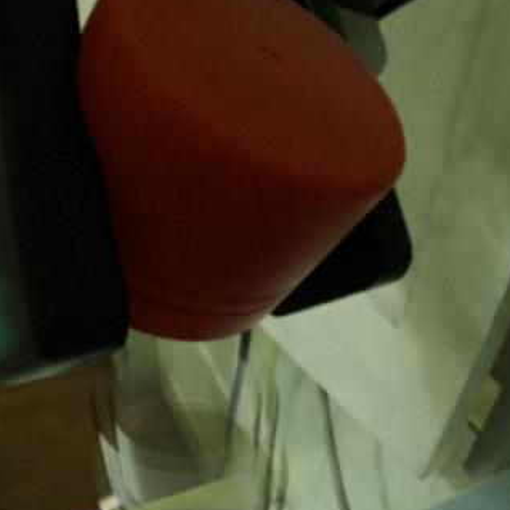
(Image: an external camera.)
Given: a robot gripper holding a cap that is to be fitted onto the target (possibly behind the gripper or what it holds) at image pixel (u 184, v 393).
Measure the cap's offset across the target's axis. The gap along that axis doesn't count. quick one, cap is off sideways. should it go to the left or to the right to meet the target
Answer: to the right
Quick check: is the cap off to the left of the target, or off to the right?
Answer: It's off to the left.
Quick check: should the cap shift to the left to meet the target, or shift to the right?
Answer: It should shift to the right.
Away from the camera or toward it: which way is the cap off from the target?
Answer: away
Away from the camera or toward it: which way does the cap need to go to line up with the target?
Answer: toward
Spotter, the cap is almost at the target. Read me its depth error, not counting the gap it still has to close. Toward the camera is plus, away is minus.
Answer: -2 mm
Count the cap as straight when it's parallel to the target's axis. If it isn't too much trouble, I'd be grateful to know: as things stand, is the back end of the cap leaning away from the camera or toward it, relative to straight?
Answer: Toward
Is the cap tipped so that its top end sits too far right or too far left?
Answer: right
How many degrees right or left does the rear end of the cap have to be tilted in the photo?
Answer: 23.3° left.
